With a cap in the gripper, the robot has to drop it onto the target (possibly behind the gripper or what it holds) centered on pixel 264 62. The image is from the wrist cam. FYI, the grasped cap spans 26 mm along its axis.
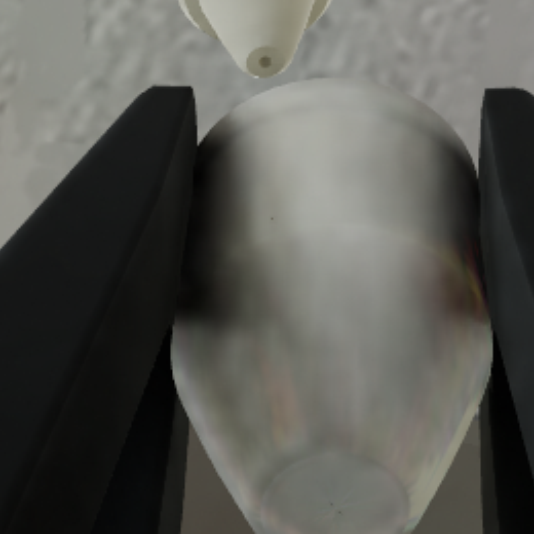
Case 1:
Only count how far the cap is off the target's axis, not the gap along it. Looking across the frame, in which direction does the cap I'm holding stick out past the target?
To the right.
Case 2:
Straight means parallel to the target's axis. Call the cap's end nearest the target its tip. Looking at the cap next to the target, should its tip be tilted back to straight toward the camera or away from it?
Its tip should be tilted back toward the camera.
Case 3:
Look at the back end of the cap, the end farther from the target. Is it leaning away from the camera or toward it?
Toward it
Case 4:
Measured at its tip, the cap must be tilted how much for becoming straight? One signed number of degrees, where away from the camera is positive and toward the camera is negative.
-4°
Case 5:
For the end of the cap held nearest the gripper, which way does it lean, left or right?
left
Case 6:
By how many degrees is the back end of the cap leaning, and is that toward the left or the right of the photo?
3°, toward the left.
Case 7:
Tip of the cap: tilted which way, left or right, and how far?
3° to the right
